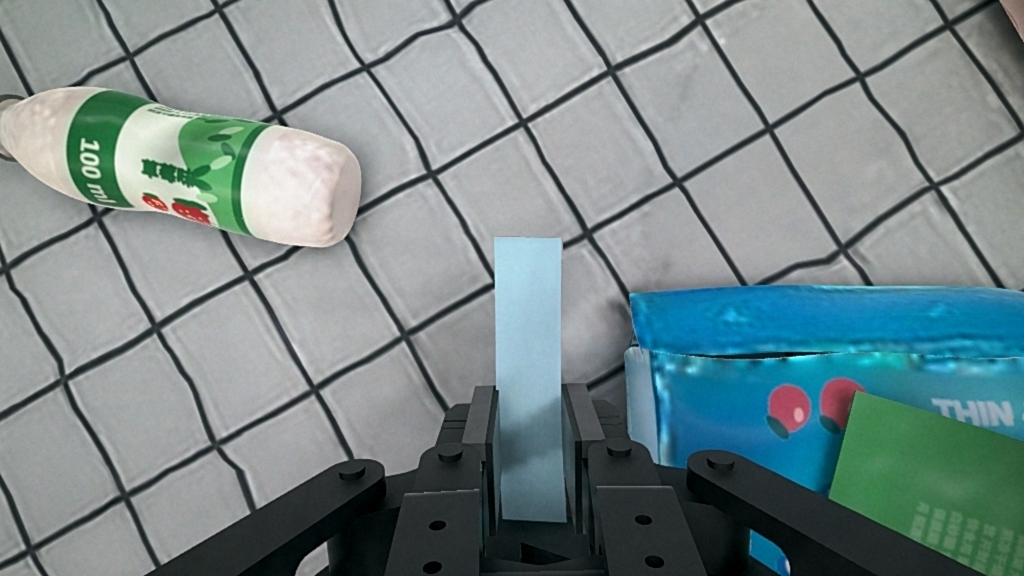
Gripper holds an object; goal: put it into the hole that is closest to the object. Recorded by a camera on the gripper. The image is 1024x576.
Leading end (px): (535, 504)
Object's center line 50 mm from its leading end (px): (531, 332)
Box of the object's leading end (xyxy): [499, 488, 568, 522]
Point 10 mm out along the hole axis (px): (534, 468)
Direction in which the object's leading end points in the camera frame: [0.03, 0.98, 0.20]
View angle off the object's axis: 58°
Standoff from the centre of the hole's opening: 1 mm
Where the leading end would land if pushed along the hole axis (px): (535, 508)
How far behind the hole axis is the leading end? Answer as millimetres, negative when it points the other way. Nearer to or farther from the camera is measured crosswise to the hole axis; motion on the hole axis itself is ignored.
-4
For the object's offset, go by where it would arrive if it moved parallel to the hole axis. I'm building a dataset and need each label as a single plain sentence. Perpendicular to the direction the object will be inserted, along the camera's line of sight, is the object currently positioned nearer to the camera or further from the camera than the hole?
It is positioned nearer to the camera.
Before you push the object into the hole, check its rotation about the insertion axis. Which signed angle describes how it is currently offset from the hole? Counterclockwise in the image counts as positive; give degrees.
-6°
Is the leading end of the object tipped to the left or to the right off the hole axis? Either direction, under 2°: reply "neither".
neither
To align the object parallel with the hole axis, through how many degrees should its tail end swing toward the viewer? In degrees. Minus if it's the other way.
-1
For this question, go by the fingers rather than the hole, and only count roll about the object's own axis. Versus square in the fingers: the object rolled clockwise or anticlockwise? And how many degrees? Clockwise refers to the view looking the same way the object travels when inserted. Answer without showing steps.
Clockwise, 7°
